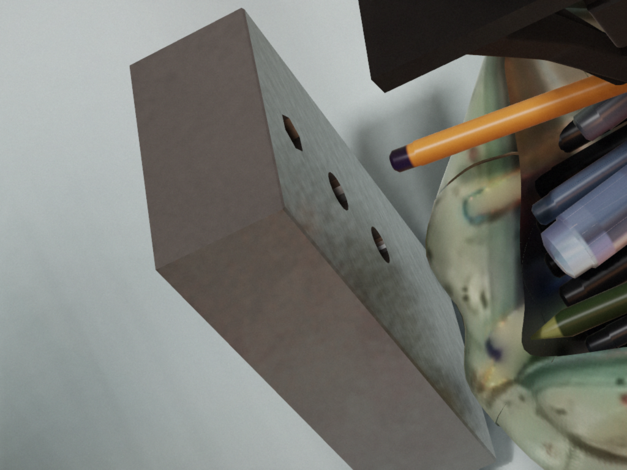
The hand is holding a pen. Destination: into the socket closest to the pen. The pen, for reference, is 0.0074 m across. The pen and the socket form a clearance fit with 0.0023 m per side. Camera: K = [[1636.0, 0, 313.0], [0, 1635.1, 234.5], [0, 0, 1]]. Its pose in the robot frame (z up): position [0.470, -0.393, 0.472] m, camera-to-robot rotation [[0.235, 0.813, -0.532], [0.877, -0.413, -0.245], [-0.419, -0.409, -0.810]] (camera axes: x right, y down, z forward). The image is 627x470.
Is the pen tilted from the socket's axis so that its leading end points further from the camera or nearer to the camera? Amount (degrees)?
Further, 3°

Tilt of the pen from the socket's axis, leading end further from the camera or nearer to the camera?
Further

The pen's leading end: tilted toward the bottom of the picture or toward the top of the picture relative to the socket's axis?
Up

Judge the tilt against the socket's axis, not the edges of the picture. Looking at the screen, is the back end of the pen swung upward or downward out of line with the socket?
downward

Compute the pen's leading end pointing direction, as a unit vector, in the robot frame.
[-0.10, -0.99, 0.02]

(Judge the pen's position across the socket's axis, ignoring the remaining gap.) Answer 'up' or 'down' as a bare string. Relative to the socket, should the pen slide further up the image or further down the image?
down

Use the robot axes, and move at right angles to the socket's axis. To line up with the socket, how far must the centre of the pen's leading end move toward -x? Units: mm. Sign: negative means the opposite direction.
-0.4

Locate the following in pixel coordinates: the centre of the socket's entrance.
[338, 191]

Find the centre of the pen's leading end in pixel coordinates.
[392, 162]

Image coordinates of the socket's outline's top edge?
[329, 171]

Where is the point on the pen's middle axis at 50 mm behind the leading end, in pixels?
[561, 101]

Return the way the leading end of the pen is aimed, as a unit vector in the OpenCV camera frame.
[-0.90, 0.32, 0.28]

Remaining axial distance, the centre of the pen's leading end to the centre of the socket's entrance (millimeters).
17.6 mm

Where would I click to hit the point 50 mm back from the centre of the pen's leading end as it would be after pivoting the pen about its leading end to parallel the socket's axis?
[555, 85]

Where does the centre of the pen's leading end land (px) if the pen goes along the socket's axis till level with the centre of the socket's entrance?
[337, 189]
